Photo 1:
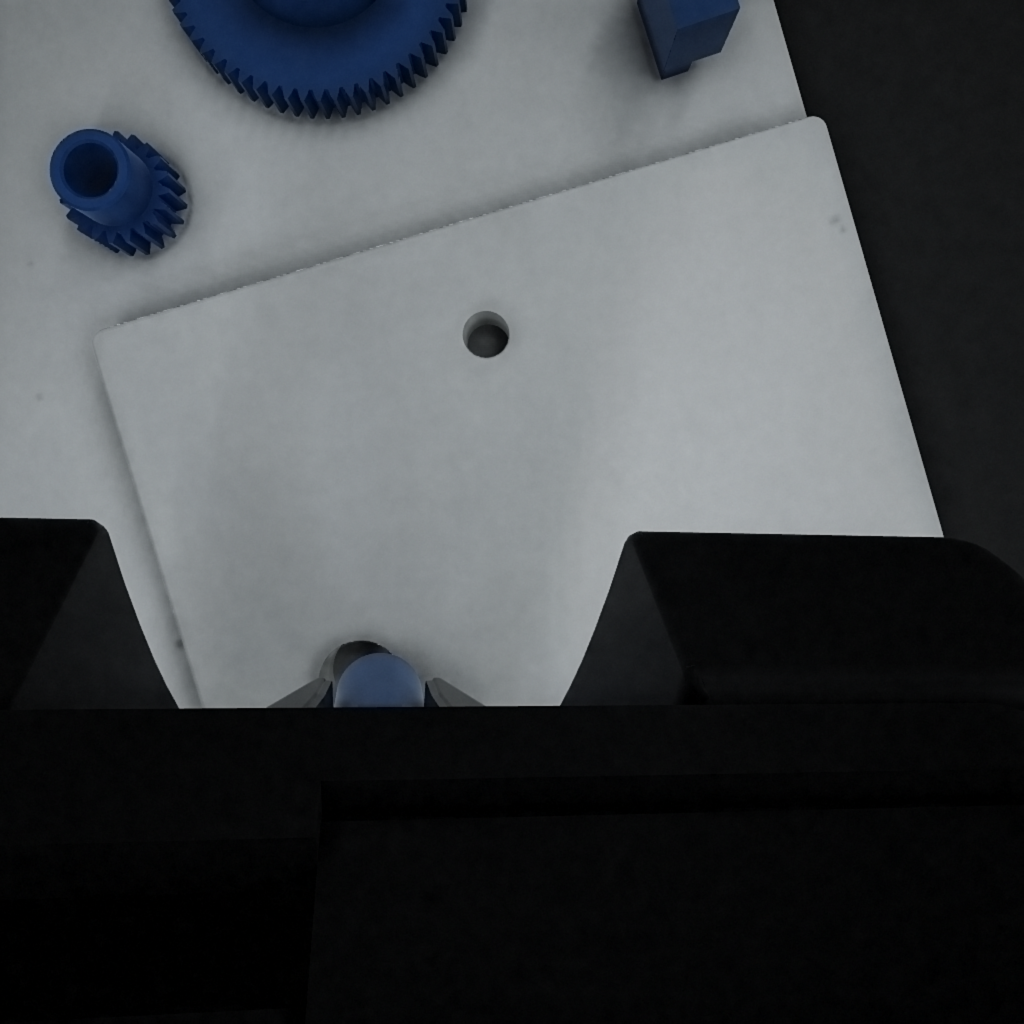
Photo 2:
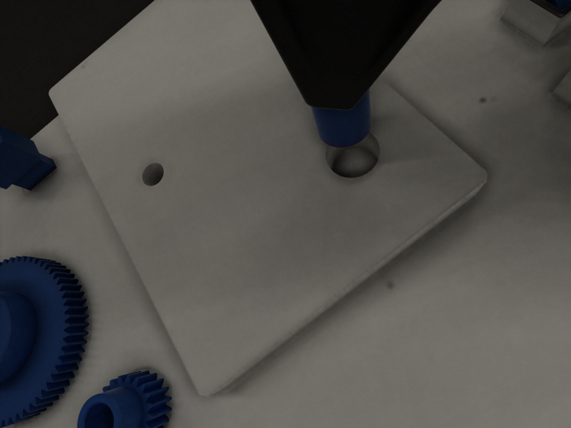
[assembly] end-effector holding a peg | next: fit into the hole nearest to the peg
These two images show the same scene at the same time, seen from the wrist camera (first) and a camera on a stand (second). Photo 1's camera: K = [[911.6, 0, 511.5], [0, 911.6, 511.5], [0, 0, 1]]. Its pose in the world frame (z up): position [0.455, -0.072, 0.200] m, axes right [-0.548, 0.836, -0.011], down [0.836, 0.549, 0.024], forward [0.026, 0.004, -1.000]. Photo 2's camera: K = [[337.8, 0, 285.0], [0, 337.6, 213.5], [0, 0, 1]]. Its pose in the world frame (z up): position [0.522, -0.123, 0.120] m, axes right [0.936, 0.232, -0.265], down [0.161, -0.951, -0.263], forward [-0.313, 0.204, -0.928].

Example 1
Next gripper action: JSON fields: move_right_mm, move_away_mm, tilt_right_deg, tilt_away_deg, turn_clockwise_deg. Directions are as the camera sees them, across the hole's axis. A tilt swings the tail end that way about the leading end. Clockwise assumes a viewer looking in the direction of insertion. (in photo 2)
{"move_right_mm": 0.9, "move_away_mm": -5.0, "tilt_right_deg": -1, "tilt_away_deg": -9, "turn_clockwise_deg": 0}
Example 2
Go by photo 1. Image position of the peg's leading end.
[379, 693]
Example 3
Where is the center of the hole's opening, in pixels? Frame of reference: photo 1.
[360, 683]
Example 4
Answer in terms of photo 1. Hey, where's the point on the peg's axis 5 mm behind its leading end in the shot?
[379, 701]
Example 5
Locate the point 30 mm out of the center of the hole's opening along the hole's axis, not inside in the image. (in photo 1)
[328, 721]
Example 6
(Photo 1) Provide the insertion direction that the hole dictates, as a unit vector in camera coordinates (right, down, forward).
[0.01, -0.02, 1.00]
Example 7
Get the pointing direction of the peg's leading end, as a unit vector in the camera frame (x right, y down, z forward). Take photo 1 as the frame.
[-0.13, -0.07, 0.99]
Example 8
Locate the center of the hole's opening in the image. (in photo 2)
[352, 152]
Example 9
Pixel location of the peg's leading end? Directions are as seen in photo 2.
[344, 126]
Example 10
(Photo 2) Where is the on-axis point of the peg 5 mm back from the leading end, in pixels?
[342, 115]
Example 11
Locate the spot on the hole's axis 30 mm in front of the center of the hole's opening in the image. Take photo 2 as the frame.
[341, 97]
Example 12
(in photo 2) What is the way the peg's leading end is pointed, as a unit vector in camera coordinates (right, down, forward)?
[0.27, 0.40, 0.88]
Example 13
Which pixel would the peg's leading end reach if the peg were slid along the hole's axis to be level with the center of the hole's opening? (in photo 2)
[346, 139]
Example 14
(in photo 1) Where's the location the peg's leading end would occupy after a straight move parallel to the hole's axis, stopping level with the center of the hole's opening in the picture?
[386, 684]
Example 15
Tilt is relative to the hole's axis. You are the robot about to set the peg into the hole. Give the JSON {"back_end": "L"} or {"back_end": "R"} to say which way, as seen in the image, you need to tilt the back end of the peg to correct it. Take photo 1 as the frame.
{"back_end": "L"}
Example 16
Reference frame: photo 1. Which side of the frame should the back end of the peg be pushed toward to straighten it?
Left
